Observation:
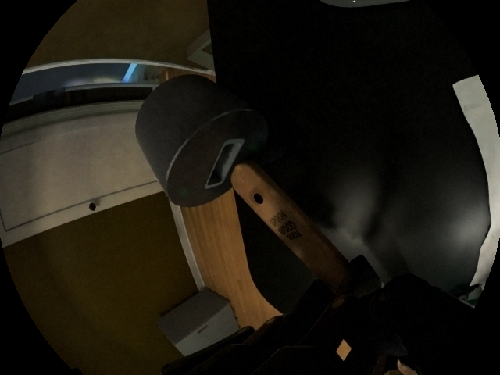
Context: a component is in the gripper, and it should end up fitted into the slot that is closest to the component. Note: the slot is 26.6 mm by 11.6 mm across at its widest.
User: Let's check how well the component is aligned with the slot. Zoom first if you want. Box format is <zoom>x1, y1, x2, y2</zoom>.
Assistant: <zoom>180, 120, 380, 320</zoom>
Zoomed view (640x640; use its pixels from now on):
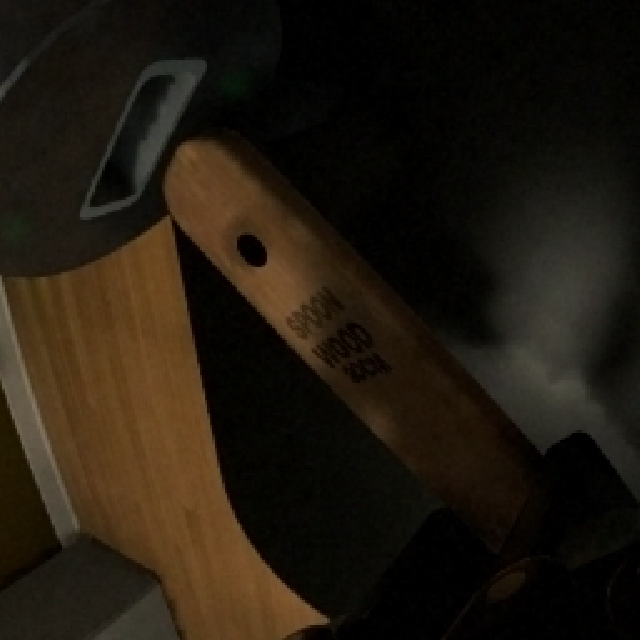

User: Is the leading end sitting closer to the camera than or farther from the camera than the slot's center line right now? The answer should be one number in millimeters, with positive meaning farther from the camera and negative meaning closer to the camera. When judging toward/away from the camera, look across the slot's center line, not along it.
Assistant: 11.4

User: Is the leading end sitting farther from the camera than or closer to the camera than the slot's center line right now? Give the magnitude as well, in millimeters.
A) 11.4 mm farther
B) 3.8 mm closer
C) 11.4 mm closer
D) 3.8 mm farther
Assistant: A

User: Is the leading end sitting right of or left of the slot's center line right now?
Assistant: right

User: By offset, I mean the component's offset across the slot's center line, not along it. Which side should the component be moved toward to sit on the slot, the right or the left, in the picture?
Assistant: left

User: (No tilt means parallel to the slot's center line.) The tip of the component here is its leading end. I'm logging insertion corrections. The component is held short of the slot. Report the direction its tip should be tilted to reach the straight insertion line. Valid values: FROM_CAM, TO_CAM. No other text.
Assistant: FROM_CAM

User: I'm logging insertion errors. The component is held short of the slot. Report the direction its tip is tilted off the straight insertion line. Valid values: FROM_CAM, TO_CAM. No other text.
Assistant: TO_CAM

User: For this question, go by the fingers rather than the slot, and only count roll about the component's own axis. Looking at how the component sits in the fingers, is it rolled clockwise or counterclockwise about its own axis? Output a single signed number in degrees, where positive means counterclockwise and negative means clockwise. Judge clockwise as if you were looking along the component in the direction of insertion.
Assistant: 13

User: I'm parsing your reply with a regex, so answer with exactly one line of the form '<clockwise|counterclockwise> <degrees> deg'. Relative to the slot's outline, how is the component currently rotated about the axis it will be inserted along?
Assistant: counterclockwise 12 deg

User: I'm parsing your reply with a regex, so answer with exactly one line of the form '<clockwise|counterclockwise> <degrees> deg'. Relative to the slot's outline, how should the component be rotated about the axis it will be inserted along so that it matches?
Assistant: clockwise 12 deg

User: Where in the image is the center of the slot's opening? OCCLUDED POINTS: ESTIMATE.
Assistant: (140, 143)

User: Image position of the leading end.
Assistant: (181, 153)

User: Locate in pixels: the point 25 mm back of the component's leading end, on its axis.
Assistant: (280, 260)

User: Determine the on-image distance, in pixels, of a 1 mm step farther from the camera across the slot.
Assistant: 3.1

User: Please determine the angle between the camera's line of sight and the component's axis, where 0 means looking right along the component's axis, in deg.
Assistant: 70

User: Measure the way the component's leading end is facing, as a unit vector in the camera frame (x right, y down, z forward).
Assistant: [-0.66, -0.72, 0.21]

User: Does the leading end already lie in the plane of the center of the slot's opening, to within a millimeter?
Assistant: yes

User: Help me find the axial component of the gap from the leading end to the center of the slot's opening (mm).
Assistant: 0.7

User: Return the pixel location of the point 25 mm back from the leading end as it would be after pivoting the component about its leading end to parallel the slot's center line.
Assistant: (280, 257)

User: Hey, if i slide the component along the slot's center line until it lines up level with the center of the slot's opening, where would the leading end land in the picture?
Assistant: (178, 151)
